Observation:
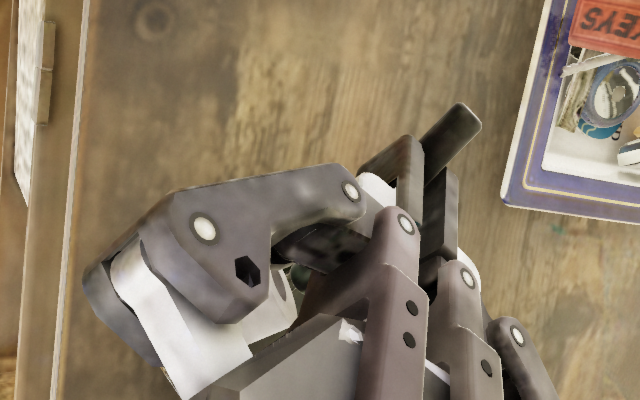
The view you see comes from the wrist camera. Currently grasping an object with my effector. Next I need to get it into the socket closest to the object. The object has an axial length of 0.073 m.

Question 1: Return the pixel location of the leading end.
(299,283)

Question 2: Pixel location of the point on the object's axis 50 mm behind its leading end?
(415,169)

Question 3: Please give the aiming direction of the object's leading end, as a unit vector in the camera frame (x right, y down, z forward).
[-0.67, 0.69, 0.27]

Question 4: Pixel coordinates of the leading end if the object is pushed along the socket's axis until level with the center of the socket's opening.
(281,291)

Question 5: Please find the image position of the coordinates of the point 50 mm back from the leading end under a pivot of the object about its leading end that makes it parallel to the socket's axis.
(451,219)

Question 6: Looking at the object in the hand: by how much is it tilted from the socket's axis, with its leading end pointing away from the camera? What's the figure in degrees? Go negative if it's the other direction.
12

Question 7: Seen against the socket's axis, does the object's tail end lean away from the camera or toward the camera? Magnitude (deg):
Toward, 12°

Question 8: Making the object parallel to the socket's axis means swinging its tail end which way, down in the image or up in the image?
Down

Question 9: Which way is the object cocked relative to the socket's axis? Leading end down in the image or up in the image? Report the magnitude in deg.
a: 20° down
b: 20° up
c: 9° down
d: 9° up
a

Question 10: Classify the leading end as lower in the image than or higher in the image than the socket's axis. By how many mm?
Lower, 3.0 mm

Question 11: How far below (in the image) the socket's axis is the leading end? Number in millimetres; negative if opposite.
3.0

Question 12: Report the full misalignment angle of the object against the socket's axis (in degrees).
24°
